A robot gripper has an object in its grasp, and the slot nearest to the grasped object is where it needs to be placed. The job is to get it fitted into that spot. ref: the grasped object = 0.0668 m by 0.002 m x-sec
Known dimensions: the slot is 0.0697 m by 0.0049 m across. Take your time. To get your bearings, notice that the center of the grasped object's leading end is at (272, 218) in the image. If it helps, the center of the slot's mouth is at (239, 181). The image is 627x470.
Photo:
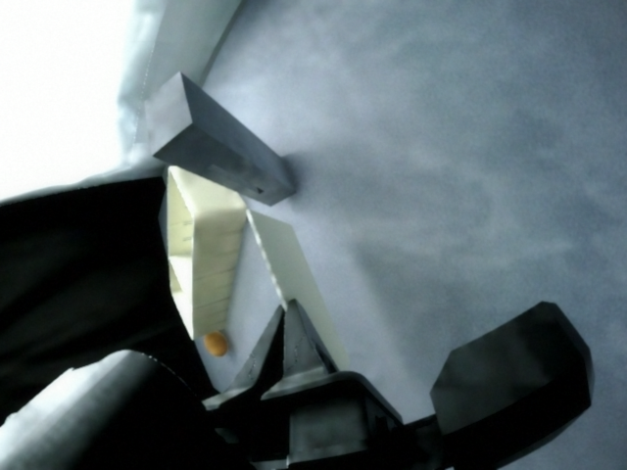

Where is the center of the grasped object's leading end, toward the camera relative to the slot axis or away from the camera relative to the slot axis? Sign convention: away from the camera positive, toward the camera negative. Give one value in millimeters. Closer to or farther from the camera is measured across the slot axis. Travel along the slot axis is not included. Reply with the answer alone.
0

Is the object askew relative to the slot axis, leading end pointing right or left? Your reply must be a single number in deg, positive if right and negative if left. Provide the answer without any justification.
1

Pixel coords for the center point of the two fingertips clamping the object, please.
(291, 307)

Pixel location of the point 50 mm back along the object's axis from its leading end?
(301, 290)

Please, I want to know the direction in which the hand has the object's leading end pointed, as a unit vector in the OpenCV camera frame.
[-0.39, -0.90, 0.20]

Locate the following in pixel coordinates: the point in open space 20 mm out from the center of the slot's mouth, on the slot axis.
(249, 206)

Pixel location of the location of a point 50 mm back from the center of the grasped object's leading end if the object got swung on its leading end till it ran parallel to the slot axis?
(302, 290)

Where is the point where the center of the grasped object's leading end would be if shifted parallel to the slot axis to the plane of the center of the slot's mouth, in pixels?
(254, 175)
